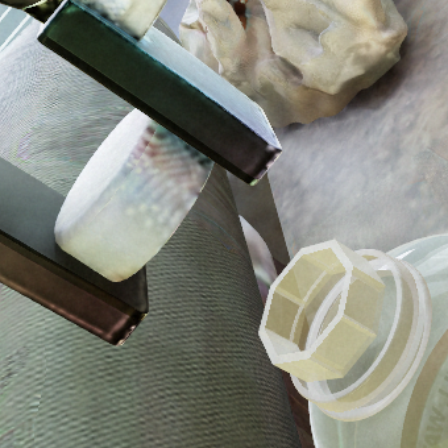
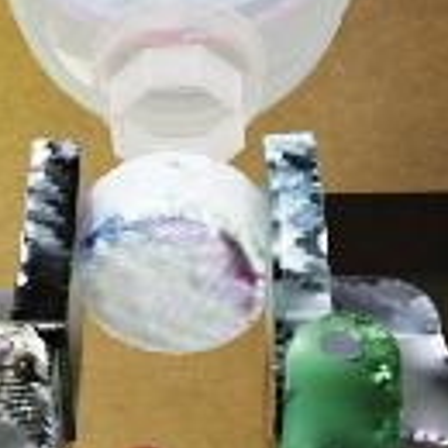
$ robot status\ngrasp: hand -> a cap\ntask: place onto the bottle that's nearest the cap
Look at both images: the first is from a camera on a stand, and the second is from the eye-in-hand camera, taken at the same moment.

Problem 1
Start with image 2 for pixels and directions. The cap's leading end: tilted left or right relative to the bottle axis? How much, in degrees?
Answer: Right, 1 degree

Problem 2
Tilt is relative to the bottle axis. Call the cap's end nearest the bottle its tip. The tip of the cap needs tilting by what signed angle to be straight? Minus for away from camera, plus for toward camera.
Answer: +10°

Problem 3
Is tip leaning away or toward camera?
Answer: away

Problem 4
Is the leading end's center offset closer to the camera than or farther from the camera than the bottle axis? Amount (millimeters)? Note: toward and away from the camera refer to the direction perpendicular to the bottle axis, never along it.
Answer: Closer, 6.0 mm

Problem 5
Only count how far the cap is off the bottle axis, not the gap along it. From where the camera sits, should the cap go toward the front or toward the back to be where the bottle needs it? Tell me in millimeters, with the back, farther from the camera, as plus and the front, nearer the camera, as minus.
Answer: +6.0 mm

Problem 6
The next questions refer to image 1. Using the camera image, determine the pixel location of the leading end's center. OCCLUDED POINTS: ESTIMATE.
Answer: (164, 203)

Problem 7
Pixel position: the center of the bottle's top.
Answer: (304, 300)

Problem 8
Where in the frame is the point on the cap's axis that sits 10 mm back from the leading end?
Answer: (109, 167)

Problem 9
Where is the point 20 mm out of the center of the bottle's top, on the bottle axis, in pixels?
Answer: (209, 245)

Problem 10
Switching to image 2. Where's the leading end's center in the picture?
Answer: (175, 233)

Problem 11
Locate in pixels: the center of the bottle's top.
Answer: (177, 130)

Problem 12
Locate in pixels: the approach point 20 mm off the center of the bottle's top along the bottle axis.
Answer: (177, 225)

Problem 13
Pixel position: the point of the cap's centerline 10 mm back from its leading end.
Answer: (174, 279)

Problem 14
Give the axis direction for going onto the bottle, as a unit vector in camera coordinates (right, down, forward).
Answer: [0.05, -0.73, 0.68]

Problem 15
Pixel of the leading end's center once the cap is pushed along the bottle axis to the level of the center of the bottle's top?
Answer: (176, 100)

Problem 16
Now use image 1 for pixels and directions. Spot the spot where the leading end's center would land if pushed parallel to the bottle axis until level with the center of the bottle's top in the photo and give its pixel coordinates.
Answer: (293, 279)

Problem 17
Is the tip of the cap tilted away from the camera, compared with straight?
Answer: No

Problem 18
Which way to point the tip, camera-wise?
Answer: Away from the camera.

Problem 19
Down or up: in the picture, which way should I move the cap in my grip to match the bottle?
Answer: down

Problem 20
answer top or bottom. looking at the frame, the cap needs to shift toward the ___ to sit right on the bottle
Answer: bottom
